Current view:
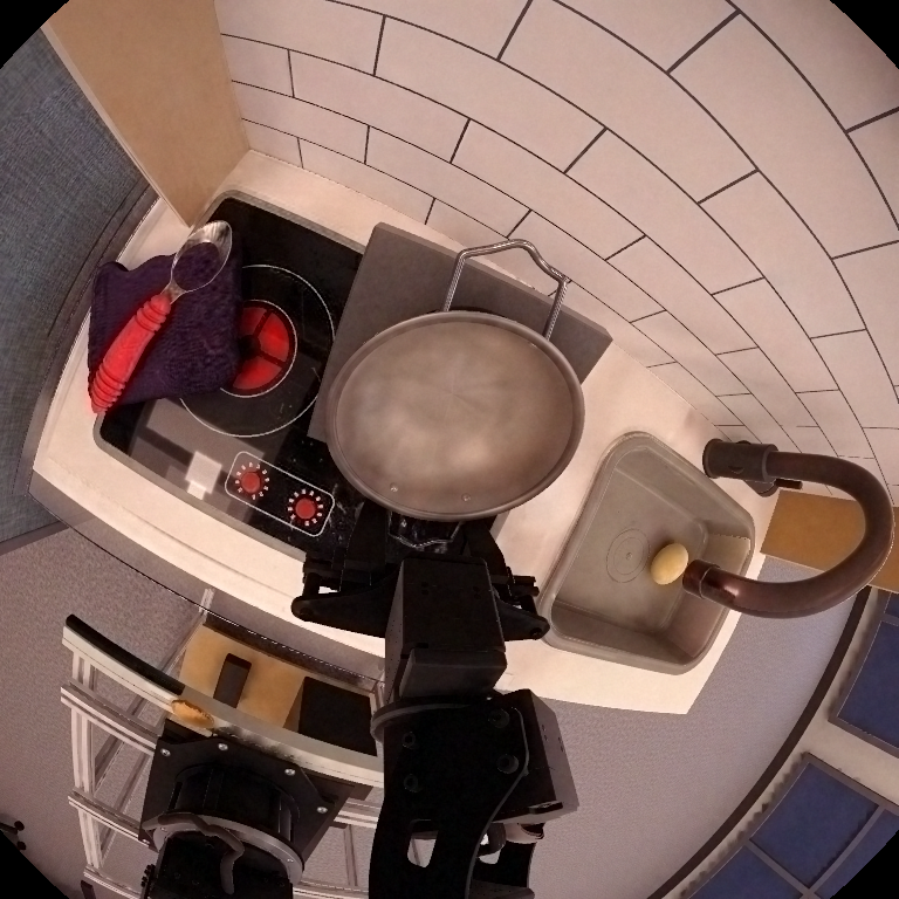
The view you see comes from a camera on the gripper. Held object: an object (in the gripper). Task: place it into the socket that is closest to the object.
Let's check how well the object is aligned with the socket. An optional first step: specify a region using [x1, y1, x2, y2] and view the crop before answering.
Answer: [300, 240, 660, 600]
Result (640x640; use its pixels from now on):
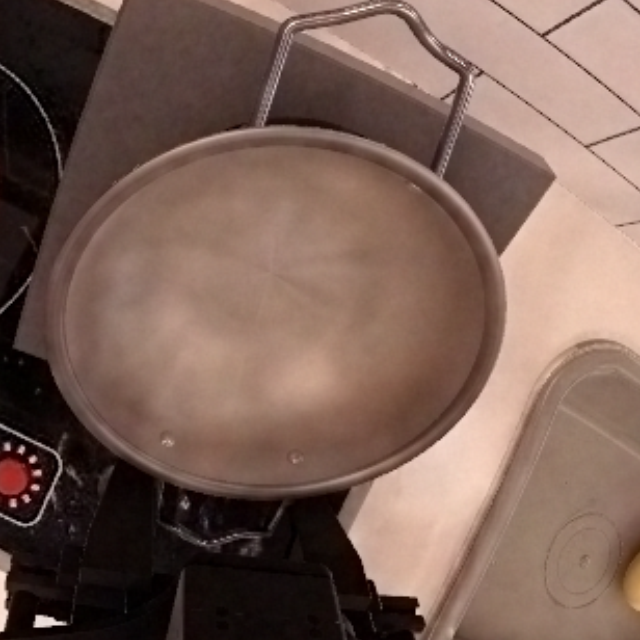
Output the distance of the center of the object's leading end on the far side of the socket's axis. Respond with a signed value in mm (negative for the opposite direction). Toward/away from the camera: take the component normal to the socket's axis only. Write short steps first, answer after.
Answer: Leading end at (271, 271), socket at (289, 251)
Gap along the axis ≈ 20.0 mm
Pushed straight in, it lands at (274, 231)
Its miss has a component of 18.7 px to the near side
Scale that way ≈ 3.22 px/mm
Offset = 18.7 / 3.22 = 5.8 mm
=> -5.8
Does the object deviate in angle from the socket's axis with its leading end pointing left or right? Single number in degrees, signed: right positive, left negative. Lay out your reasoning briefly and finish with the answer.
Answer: Leading end at (271, 271)
30 mm back along its center line: (277, 348)
If it were straight, that would be at (265, 346)
The difference has a component of 12.3 px right
At about 4.76 px/mm, that's 12.3 / 4.76 = 2.6 mm
Its back end leans asin(2.6 / 30) = 5° that way, so its leading end points left
=> -5
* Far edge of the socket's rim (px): (282, 361)
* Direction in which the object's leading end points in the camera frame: [-0.04, -0.65, 0.76]
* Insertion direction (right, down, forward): [0.05, -0.64, 0.77]
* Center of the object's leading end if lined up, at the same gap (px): (287, 291)
